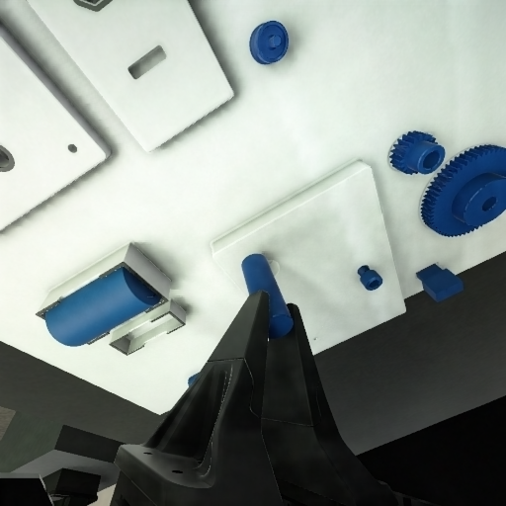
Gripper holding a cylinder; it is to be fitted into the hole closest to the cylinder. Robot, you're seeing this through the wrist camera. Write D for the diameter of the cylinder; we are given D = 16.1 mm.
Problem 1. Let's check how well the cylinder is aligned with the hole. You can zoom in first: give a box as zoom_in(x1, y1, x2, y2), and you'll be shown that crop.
zoom_in(180, 200, 320, 340)
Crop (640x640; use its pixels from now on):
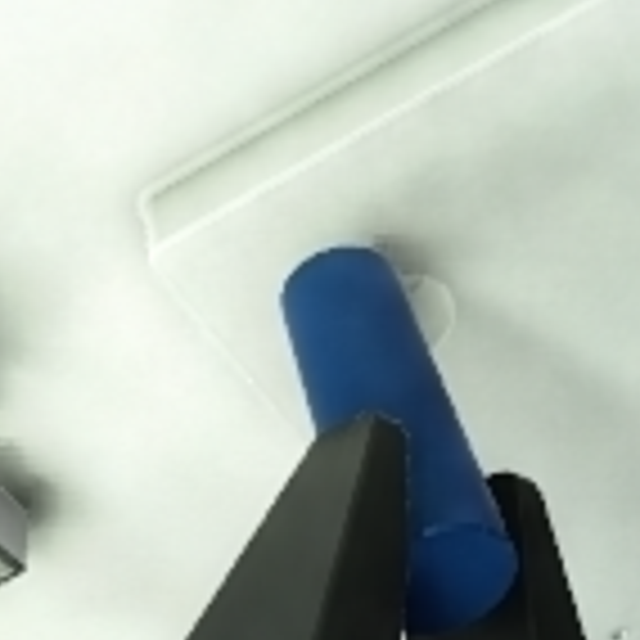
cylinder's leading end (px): [339, 294]
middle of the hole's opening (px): [397, 320]
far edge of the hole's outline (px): [409, 361]
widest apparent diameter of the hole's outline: 115 px
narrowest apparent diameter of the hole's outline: 86 px
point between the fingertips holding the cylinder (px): [413, 451]
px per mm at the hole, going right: 6.9
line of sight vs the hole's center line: 40.9°
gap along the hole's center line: 9 mm
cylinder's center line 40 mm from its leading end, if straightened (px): [407, 522]
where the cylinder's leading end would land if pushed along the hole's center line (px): [328, 255]

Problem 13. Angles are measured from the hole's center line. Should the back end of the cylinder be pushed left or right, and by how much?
Left, 1.8°

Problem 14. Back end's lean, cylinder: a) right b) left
a

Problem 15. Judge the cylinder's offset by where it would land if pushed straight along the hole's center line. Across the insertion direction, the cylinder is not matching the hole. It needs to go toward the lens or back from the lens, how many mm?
Back from the lens, 15 mm.

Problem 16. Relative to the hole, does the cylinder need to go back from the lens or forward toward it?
Back from the lens, 15 mm.

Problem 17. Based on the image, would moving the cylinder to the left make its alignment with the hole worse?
Yes

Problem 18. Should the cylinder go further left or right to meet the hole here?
right

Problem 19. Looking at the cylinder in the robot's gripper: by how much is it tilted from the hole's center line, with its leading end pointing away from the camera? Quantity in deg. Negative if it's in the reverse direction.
0.5
